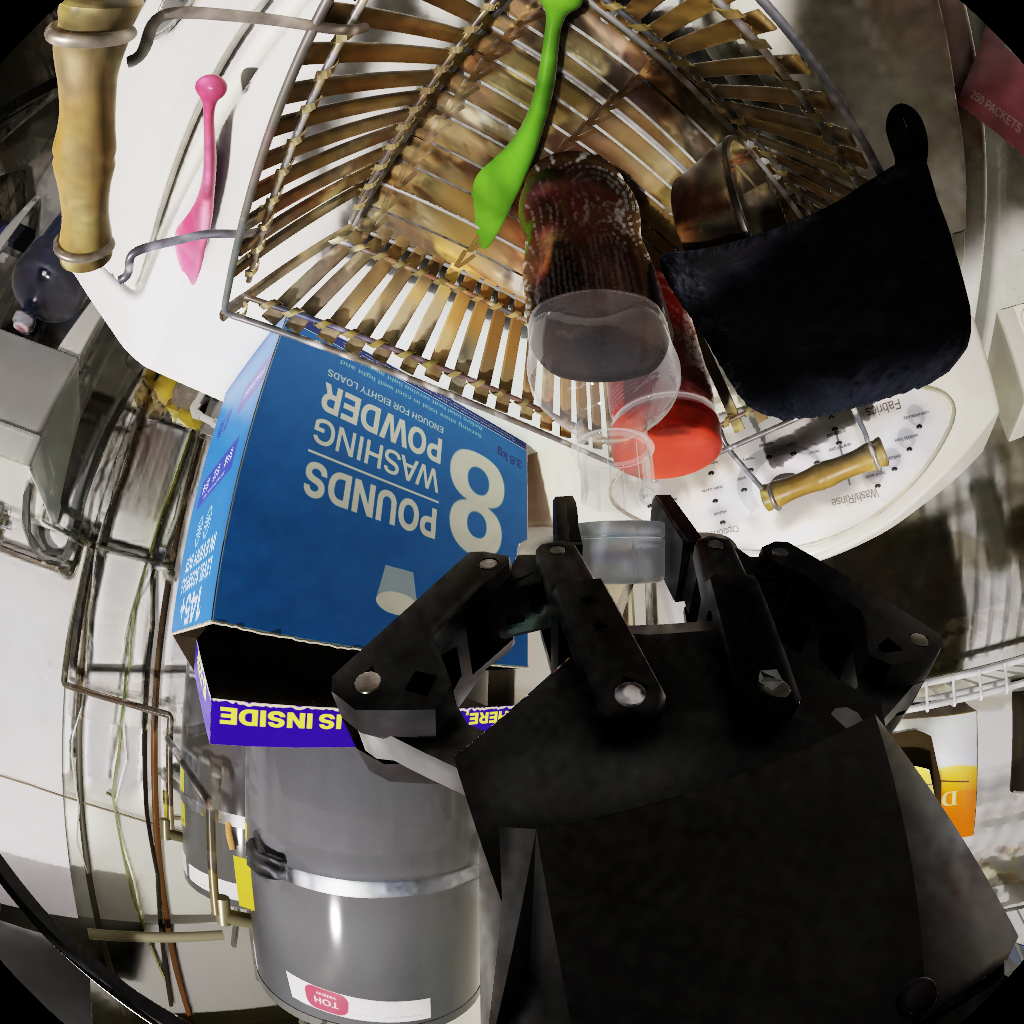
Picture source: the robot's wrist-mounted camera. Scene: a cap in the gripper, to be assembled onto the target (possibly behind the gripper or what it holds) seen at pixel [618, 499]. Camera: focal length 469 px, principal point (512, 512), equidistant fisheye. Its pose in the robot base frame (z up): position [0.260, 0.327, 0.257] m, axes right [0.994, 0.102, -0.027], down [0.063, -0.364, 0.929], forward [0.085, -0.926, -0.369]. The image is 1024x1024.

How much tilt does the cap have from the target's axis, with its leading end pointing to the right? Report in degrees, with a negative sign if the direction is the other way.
2

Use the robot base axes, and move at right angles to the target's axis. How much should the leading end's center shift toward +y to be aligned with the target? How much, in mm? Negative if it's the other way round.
-1.4

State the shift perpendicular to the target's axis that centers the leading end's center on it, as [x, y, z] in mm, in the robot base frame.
[0.7, -1.4, 0.0]

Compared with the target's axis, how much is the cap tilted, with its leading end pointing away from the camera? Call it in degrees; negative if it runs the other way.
-16

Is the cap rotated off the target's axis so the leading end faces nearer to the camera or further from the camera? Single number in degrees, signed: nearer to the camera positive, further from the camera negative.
16

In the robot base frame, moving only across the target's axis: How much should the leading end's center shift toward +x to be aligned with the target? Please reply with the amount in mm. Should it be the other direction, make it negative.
0.7
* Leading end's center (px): (618, 524)
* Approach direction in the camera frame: [0.03, -0.93, 0.37]

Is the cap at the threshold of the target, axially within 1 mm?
No
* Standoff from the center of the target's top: 9.7 mm
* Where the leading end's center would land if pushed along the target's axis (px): (617, 497)
